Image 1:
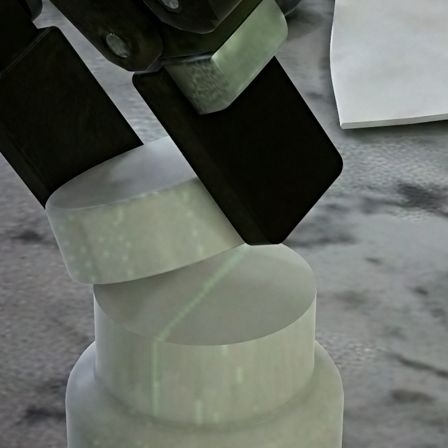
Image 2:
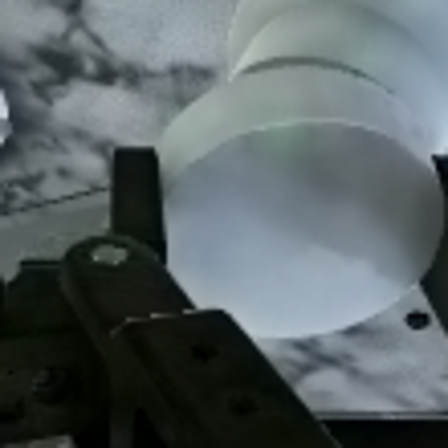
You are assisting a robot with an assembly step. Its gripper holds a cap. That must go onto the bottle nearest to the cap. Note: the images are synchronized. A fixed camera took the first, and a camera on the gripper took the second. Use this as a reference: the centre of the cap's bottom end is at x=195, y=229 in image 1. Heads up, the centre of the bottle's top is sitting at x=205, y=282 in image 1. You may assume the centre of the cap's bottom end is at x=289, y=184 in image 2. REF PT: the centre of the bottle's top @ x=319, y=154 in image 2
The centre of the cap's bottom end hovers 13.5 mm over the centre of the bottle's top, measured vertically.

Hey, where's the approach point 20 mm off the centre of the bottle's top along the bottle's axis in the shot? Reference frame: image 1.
x=205, y=187
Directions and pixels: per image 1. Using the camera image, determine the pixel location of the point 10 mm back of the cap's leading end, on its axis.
x=176, y=177
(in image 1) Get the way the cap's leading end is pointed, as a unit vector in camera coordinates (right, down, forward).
[0.31, 0.92, 0.23]
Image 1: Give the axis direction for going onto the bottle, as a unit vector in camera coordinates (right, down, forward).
[-0.05, 0.87, 0.48]
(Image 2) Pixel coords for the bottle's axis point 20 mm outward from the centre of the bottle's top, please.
x=282, y=229
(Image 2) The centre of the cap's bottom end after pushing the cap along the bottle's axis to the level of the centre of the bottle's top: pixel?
x=314, y=135
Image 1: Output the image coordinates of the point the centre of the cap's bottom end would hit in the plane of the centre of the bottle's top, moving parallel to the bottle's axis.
x=195, y=293
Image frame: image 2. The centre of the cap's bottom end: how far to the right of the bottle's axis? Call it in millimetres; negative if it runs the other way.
-2
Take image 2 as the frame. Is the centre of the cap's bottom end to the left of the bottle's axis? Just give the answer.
yes
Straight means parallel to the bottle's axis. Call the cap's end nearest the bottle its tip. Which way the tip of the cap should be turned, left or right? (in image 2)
It should be turned to the right.
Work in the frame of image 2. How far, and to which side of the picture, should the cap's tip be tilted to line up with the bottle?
23.7° to the right
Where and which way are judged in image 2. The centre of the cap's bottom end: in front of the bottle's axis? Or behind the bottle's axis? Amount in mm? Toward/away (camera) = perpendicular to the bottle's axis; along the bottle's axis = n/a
3 mm in front
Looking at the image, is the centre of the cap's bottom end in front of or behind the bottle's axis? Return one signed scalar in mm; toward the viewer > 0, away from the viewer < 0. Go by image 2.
3
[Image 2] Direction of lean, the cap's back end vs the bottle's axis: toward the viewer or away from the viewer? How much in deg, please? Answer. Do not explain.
8.7° toward
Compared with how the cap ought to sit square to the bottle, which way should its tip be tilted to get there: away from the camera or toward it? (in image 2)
Toward it
